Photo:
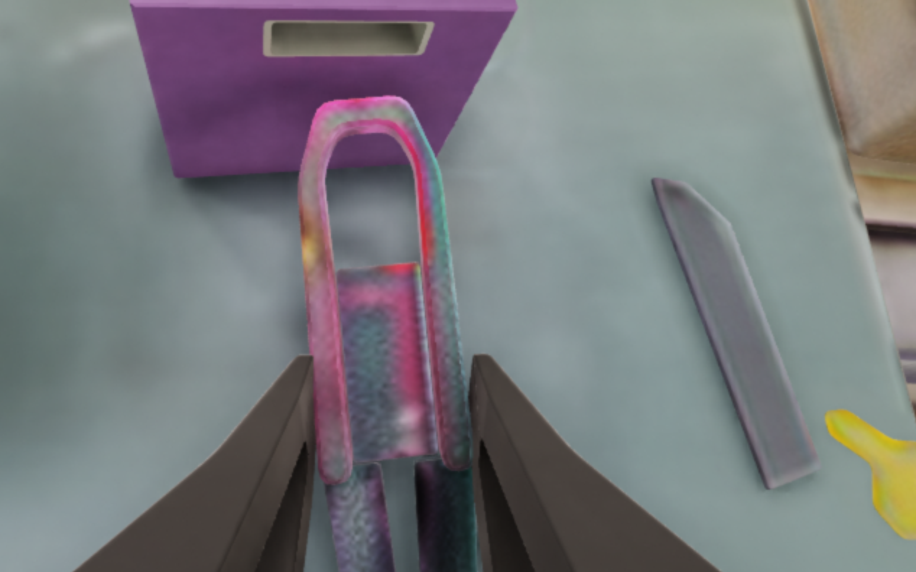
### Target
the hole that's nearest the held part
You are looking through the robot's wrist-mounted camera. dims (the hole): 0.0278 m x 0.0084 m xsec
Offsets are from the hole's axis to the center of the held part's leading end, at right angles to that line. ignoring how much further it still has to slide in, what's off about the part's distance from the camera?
it's too far

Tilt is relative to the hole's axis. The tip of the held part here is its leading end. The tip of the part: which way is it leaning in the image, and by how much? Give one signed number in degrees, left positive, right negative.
-6°

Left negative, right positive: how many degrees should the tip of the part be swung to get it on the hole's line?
-6°

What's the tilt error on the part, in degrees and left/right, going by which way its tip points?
6° right

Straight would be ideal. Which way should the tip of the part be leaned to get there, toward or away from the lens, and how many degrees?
Away from the lens, 16°

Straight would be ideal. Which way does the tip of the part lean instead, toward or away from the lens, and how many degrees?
Toward the lens, 16°

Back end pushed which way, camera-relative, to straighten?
Toward the camera.
